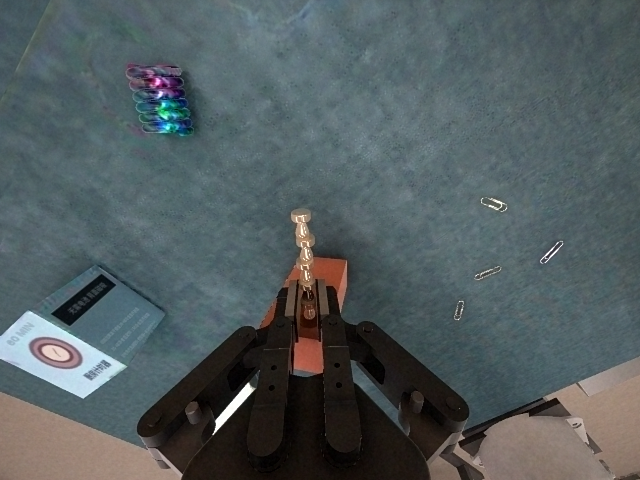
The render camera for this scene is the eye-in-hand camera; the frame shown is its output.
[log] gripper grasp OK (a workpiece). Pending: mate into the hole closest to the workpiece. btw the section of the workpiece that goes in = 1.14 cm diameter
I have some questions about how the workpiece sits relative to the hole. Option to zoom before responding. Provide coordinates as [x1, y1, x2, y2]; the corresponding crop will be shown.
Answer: [260, 250, 360, 350]
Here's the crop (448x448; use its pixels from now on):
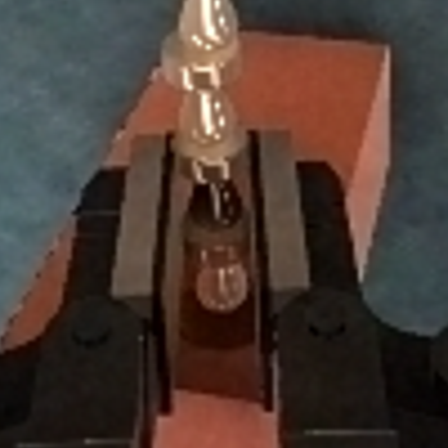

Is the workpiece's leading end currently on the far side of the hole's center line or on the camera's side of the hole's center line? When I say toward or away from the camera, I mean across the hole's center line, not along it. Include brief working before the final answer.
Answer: Leading end at (222, 298), hole at (225, 312)
Gap along the axis ≈ 0.2 mm
Pushed straight in, it lands at (222, 299)
Its miss has a component of 12.6 px away from the camera
Scale that way ≈ 4.44 px/mm
Offset = 12.6 / 4.44 = 2.8 mm
So: Far side

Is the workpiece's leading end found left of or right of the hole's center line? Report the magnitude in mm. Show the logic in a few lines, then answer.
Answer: Leading end at (222, 298), hole at (225, 312)
Gap along the axis ≈ 0.2 mm
Pushed straight in, it lands at (222, 299)
Its miss has a component of 2.1 px left
Scale that way ≈ 6.2 px/mm
Offset = 2.1 / 6.2 = 0.3 mm
So: 0.3 mm left

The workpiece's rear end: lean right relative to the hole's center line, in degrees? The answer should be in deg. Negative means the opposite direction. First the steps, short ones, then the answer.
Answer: Leading end at (222, 298)
50 mm back along its center line: (201, 39)
If it were straight, that would be at (204, 34)
The difference has a component of 2.8 px left
At about 7.02 px/mm, that's 2.8 / 7.02 = 0.4 mm
Its rear end leans asin(0.4 / 50) = 0° that way
So: 0
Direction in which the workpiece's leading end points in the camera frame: [0.04, 0.88, 0.48]
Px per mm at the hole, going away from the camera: 4.5
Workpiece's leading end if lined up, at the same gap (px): (225, 310)
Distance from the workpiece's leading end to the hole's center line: 2.9 mm
